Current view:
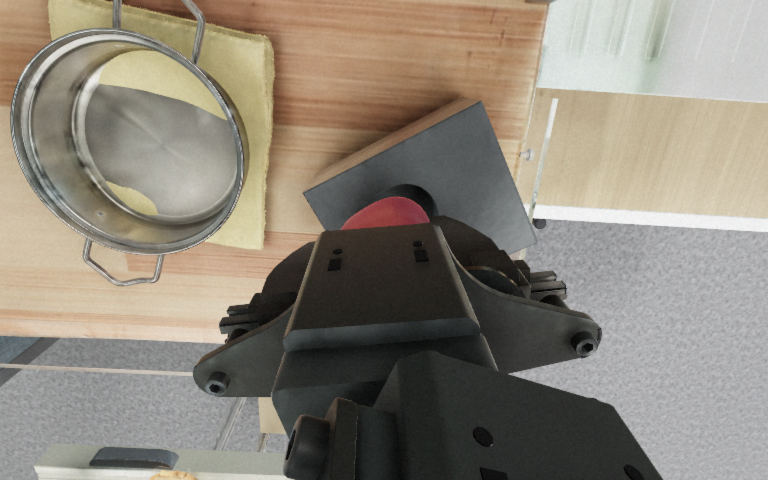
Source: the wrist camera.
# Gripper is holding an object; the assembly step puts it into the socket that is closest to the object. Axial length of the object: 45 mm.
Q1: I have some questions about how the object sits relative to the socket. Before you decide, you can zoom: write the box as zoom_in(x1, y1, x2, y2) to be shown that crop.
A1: zoom_in(300, 110, 500, 310)
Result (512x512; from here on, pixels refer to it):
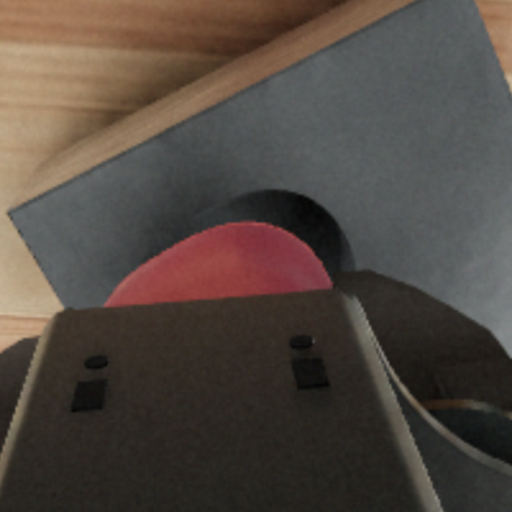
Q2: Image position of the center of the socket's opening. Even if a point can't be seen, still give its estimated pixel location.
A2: (249, 304)
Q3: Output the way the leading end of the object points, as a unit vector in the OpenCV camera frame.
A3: [-0.01, -0.37, 0.93]
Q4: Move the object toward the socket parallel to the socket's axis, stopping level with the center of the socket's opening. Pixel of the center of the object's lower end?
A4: (222, 306)
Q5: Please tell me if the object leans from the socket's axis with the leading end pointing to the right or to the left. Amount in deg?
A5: 0°
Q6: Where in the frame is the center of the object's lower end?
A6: (224, 342)
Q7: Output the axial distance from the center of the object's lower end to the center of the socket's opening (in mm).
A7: 17.6
